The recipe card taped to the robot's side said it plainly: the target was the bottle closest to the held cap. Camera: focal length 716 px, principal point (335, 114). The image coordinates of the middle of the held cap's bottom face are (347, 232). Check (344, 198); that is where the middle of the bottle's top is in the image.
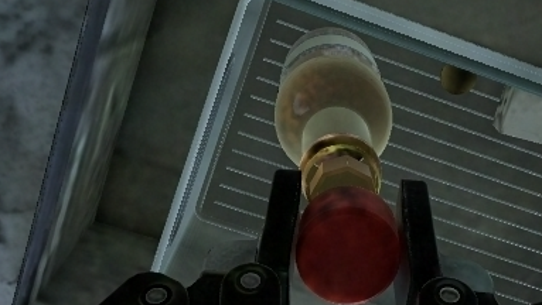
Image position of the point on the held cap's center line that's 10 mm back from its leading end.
(348, 250)

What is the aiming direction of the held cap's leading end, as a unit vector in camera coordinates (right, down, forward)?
[-0.01, -0.27, 0.96]

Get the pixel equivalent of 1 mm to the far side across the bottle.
3.2

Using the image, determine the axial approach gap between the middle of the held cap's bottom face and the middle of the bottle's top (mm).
31.0

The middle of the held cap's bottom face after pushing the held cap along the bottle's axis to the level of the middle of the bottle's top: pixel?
(342, 187)

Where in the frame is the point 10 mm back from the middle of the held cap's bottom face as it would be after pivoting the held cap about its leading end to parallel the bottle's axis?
(349, 250)

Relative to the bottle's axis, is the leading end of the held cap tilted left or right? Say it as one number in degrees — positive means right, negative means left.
1

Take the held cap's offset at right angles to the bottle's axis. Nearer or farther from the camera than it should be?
nearer

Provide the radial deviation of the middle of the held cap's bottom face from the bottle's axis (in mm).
3.4
